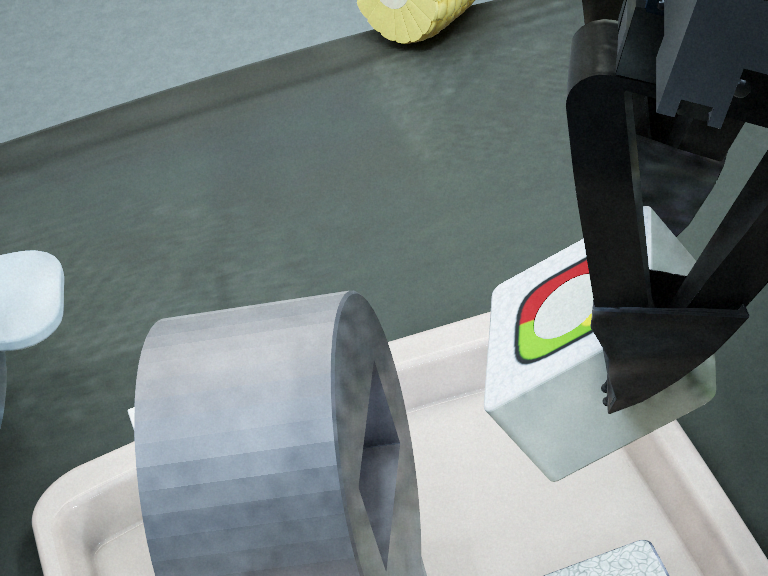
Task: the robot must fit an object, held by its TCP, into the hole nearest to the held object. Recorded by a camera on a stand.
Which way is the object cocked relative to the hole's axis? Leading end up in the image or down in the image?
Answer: Down
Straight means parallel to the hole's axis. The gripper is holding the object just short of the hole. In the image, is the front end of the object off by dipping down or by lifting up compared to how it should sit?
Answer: down
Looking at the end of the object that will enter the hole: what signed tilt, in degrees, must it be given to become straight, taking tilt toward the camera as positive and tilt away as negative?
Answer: 15°
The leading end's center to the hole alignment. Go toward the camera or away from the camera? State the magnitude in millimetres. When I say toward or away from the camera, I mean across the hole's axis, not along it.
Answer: Away, 16.2 mm
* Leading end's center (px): [519, 386]
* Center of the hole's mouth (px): [380, 464]
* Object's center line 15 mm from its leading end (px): [584, 351]
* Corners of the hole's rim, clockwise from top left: [373, 359], [400, 443], [386, 573], [358, 487]
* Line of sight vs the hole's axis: 78°
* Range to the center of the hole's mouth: 58.2 cm
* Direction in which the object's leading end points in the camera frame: [-0.79, 0.45, 0.41]
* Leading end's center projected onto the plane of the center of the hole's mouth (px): [354, 409]
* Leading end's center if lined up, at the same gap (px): [540, 442]
